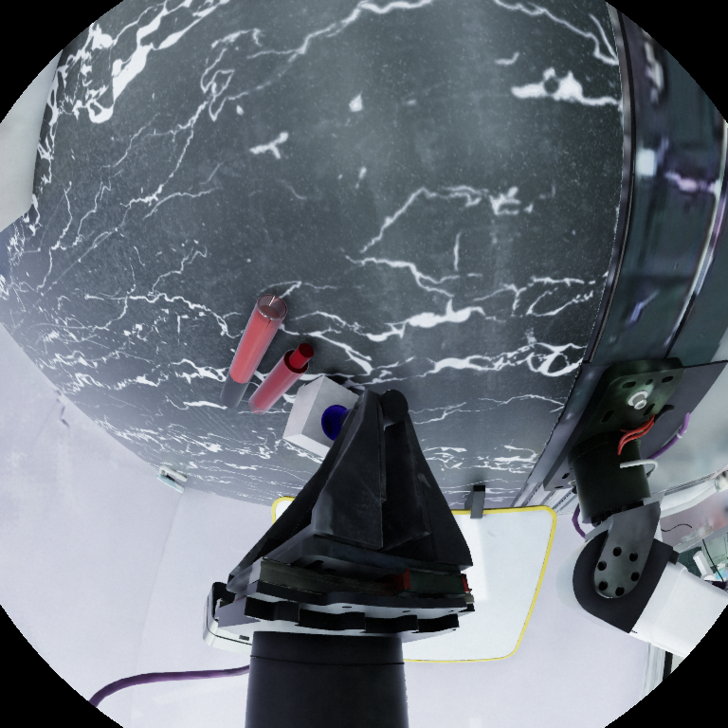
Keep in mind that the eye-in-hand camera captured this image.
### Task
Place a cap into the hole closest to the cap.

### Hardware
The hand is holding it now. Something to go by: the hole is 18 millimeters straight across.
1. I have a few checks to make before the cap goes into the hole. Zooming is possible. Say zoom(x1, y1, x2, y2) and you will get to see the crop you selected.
zoom(280, 370, 400, 490)
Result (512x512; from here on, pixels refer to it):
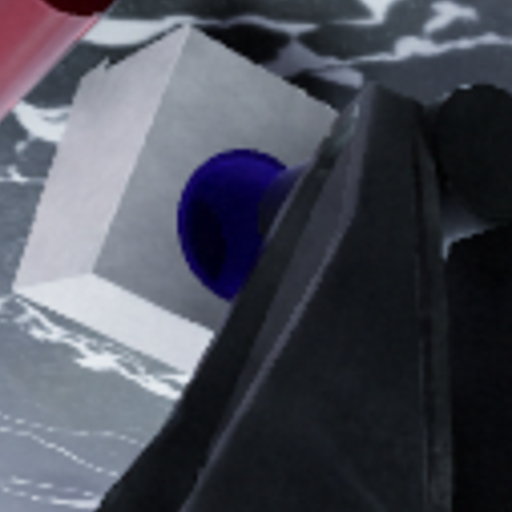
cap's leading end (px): (307, 224)
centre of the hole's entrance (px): (248, 226)
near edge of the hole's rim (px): (187, 240)
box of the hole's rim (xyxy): [186, 158, 308, 296]
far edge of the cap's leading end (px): (354, 212)
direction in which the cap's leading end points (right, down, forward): [-0.54, 0.35, 0.76]
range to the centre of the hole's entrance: 16.6 cm
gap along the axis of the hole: 1 mm
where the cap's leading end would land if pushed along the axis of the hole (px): (303, 225)
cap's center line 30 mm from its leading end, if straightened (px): (446, 191)

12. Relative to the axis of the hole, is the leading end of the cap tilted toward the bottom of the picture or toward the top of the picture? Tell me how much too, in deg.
down, 4°

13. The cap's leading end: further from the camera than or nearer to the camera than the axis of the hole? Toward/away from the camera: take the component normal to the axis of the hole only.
further

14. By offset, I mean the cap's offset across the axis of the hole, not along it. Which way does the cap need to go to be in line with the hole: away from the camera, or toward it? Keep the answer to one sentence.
It needs to go toward the camera.
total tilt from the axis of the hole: 4°
